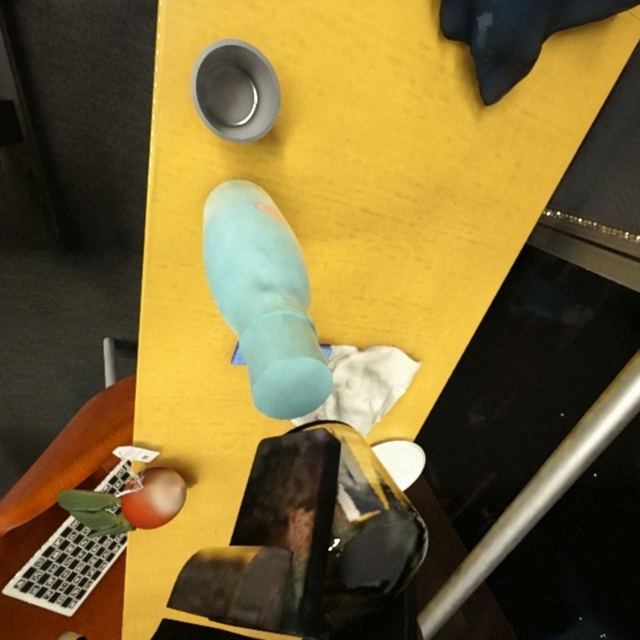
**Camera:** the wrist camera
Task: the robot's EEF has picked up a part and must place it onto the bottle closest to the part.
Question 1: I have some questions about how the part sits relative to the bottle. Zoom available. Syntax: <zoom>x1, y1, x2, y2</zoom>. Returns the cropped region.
<zoom>140, 270, 510, 640</zoom>
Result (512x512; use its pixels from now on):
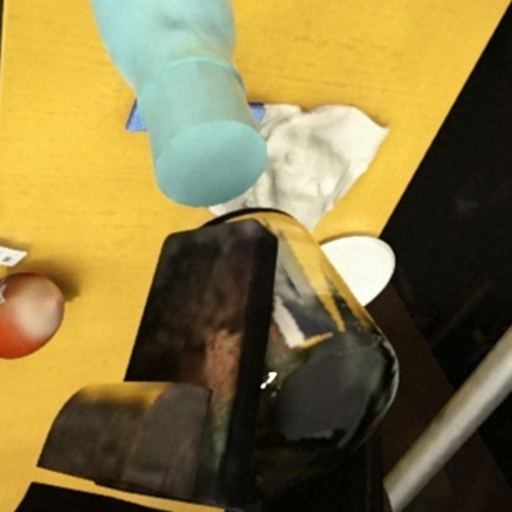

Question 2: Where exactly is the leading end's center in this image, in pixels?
x=234, y=273

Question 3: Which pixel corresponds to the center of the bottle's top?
x=213, y=167

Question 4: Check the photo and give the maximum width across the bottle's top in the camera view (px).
116

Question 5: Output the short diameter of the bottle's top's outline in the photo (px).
84

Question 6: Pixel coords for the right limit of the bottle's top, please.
x=268, y=149

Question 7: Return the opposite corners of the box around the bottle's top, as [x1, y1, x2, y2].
[154, 120, 268, 208]

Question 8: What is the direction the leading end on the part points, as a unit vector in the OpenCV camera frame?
[-0.38, -0.41, 0.83]

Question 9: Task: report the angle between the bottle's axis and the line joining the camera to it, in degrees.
44

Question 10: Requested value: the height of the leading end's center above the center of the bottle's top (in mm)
33.8

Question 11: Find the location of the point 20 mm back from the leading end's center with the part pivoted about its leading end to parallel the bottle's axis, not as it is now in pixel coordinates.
x=260, y=366

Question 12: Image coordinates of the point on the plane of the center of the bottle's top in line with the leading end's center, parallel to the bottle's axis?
x=205, y=169

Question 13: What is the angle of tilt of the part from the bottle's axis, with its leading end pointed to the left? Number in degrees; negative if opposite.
8

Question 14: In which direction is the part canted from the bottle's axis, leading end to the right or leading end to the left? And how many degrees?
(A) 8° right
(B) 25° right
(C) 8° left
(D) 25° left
C

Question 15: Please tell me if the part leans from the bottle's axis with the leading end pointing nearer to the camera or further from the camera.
further

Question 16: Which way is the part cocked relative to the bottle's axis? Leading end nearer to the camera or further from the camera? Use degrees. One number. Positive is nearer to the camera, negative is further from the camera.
-4

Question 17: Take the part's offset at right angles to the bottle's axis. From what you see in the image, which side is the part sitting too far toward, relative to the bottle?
The left

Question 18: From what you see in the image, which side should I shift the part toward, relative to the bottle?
The right
